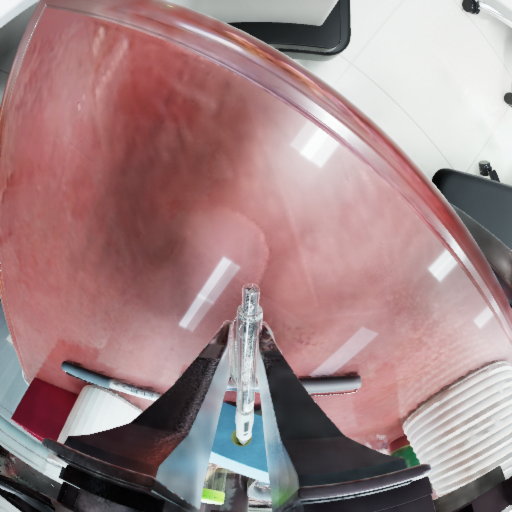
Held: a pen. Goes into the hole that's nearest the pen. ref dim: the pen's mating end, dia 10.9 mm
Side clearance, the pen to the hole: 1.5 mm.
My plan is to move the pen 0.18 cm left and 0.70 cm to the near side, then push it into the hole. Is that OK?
Not yet. That move goes the wrong way. Swing the pen's tail end 4° to the near side, pivoting on its leading end. Move the pen 0.18 cm left and 0.70 cm to the far side. Then slide it straight in.
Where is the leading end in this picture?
[243, 442]
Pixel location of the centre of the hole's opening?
[241, 437]
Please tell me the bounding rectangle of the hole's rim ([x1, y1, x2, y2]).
[232, 429, 250, 445]
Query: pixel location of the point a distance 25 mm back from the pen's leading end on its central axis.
[243, 430]
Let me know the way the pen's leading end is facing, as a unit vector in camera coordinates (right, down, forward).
[-0.05, 0.90, 0.44]
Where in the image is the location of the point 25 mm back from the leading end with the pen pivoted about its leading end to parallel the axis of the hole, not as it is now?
[244, 432]
